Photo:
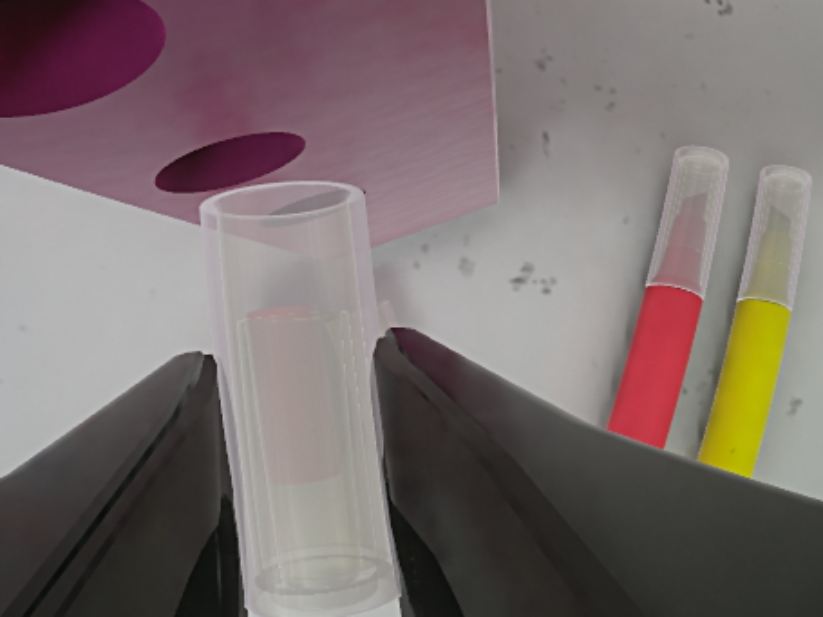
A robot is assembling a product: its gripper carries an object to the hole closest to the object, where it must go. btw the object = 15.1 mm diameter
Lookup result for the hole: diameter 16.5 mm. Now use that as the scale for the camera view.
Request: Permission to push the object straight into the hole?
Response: No. Tilt the object's tail end 11° right, pivoting on its leading end. Shift the object 3.8 mm left and 8.5 mm to the far side. Then slide it straight in.
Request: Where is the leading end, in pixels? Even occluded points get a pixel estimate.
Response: [281, 201]
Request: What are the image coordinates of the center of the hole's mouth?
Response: [230, 164]
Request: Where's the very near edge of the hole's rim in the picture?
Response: [221, 140]
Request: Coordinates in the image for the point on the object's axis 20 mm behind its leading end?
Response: [303, 421]
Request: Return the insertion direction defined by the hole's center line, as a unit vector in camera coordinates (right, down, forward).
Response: [-0.30, -0.92, 0.25]
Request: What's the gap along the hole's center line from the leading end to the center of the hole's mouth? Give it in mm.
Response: 7.3 mm
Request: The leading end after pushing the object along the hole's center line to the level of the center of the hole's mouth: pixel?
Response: [260, 128]
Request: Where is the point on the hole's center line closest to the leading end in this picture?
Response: [249, 230]
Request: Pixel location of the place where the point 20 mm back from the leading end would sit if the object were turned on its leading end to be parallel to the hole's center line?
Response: [347, 412]
